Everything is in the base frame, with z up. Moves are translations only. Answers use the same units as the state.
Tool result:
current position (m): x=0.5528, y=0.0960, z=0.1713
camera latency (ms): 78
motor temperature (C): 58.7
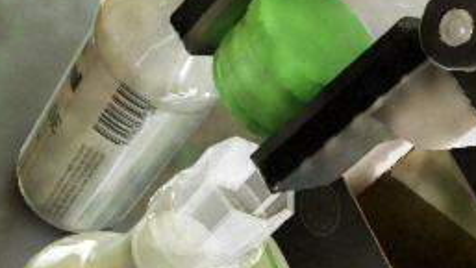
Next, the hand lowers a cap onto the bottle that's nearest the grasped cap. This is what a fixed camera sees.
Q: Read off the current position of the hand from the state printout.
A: x=0.5528, y=0.0960, z=0.1713
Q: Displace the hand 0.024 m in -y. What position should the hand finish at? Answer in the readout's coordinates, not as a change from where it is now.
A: x=0.5528, y=0.0720, z=0.1713
